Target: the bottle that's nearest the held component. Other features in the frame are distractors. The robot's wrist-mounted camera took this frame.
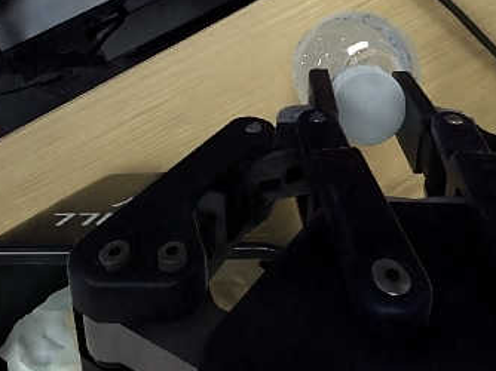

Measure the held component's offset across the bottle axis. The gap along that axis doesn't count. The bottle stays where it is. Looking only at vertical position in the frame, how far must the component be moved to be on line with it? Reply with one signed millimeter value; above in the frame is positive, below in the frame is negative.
+7.8 mm
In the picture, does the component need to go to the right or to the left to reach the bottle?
It needs to go to the right.
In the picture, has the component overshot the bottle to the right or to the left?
It has overshot to the left.
